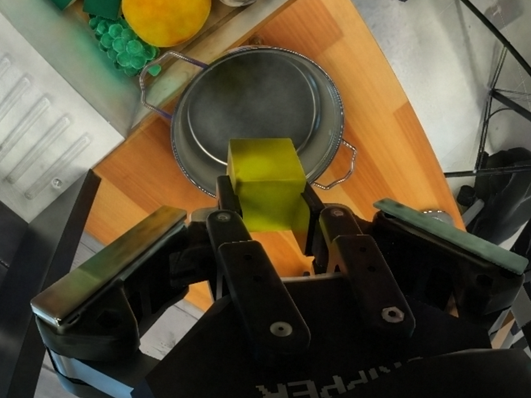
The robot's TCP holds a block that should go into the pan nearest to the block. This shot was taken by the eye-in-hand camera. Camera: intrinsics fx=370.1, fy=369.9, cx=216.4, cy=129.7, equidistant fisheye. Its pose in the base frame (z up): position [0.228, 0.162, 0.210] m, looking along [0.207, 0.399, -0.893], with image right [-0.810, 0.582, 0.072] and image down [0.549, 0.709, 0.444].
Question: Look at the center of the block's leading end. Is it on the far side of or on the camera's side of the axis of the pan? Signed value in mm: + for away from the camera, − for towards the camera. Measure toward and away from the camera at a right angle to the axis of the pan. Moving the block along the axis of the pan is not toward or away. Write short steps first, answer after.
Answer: Leading end at [256, 164], pan at [260, 134]
Gap along the axis ≈ 33.8 mm
Pushed straight in, it lands at [246, 132]
Its miss has a component of 7.2 px towards the camera
Scale that way ≈ 1.59 px/mm
Offset = 7.2 / 1.59 = 4.5 mm
Final answer: -4.5

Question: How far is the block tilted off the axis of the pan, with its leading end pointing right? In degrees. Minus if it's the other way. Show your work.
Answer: Leading end at [256, 164]
20 mm back along its center line: [264, 193]
If it were straight, that would be at [264, 189]
The difference has a component of 2.0 px left
At about 2.35 px/mm, that's 2.0 / 2.35 = 0.9 mm
Its tail end leans asin(0.9 / 20) = 3° that way, so its leading end points right
Final answer: 3

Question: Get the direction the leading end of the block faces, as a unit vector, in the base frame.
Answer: [-0.07, -0.10, -0.99]

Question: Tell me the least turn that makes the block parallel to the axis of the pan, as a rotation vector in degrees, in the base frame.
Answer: [6, -4, 0]

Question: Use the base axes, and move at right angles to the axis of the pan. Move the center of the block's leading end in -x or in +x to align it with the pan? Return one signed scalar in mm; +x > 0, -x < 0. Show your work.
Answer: Move right ≈ 7.0 mm, along [-0.96, 0.27, 0.00]
Move away from the camera ≈ 4.5 mm, along [0.27, 0.96, 0.00]
x: 7.0 × -0.96 + 4.5 × 0.27 = -5.5 mm
Final answer: -5.5

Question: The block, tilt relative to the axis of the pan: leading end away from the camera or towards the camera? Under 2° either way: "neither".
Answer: Towards

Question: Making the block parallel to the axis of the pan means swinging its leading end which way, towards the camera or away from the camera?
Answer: Away

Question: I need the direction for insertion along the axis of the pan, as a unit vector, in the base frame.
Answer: [0.00, 0.00, -1.00]
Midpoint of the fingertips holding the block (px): [259, 191]
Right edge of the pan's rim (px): [340, 106]
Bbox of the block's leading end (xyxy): [225, 137, 290, 189]
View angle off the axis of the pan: 29°
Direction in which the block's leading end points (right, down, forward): [-0.07, -0.55, 0.83]
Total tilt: 7°
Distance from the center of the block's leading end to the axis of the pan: 8.3 mm
